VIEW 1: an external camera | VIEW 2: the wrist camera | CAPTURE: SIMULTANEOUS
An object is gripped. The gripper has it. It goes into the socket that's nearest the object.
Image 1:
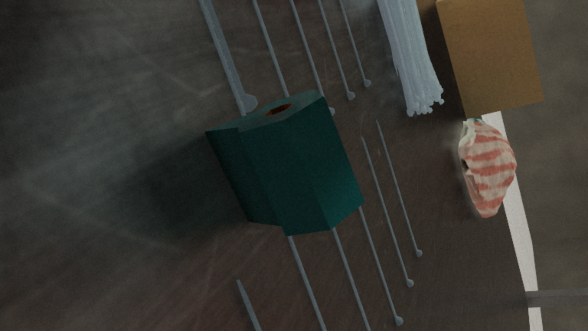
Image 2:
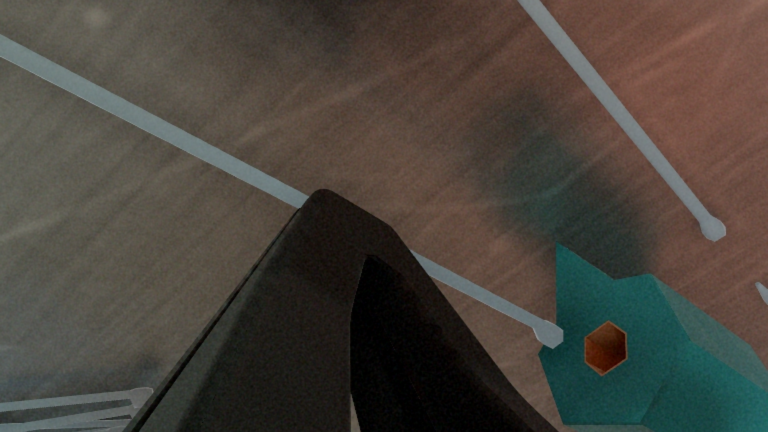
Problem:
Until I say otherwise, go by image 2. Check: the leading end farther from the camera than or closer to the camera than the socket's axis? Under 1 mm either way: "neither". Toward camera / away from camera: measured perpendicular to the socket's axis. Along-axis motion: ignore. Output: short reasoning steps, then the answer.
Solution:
Image 2: leading end at (558, 338), socket at (605, 347)
Image 1: leading end at (252, 110), socket at (278, 109)
Let g be the gap along the axis, d the offset away from image 2's camera, and s the offset downward in image 2
s ≈ 3.0 mm
In image 2 it looks 8.1 mm out along the axis: 0.65 g + 0.76 d - 0.01 s = 8.1
In image 1 it looks 2.9 mm out along the axis: 0.98 g - 0.01 d - 0.21 s = 2.9
Solving: g = 3.7 mm, d = 7.6 mm
So: Farther
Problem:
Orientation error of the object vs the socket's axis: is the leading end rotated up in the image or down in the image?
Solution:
Up
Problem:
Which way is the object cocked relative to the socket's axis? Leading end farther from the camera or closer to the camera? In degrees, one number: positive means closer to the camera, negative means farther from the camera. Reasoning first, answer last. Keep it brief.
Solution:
If it were straight, the object would be seen about 44° from end-on
It's seen about 41° from end-on
Its rear end leans 44 - 41 = 3° closer to the camera, so its leading end points farther from the camera
So: -3
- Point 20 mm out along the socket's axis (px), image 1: (252, 49)
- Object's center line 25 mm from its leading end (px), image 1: (222, 29)
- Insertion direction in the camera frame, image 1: [0.37, 0.87, 0.33]
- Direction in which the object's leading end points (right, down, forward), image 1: [0.31, 0.88, 0.36]
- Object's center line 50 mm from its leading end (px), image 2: (358, 236)
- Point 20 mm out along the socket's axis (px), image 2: (534, 305)
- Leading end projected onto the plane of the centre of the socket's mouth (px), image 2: (569, 345)
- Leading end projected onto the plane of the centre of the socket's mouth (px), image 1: (256, 121)
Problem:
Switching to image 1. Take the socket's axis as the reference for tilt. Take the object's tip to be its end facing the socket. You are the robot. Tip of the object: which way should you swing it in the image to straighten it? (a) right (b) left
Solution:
a
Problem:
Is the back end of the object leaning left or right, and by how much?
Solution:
Right, 4°
